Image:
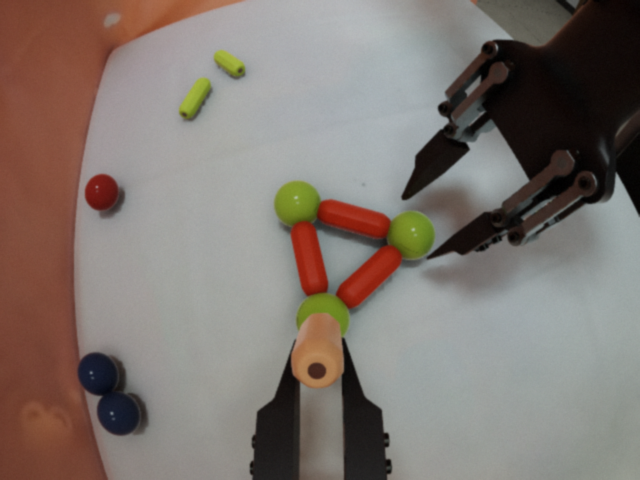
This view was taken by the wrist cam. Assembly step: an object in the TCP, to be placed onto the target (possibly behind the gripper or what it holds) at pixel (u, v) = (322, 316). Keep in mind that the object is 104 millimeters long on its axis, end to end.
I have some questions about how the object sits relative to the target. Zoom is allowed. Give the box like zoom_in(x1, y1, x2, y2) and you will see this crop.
zoom_in(270, 260, 380, 370)
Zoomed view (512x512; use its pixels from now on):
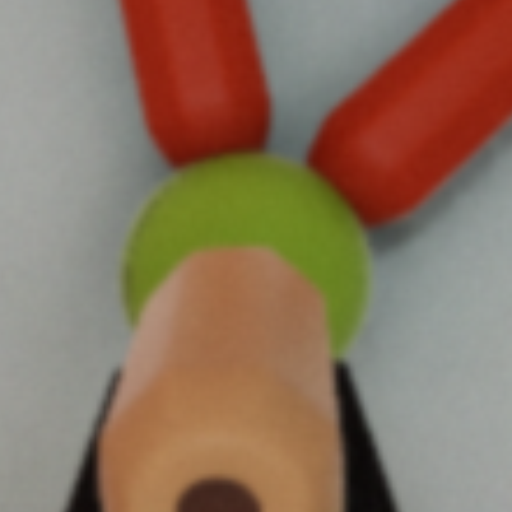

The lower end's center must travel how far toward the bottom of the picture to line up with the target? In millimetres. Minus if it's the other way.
0

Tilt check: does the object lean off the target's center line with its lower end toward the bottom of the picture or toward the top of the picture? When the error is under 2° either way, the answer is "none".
Up

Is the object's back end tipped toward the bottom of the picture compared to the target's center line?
Yes

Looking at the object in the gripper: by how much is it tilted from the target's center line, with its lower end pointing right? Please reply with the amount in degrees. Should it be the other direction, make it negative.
-0.1

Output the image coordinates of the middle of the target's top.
(242, 262)

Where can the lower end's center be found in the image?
(243, 256)

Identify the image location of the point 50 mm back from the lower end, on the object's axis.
(229, 392)

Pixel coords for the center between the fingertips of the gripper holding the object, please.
(232, 366)

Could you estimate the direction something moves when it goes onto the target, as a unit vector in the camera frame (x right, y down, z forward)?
[0.04, 0.35, 0.93]

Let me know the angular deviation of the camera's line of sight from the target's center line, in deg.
7.0°

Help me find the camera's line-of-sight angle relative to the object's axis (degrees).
13.9°

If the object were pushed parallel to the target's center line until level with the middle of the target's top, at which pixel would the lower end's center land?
(245, 264)
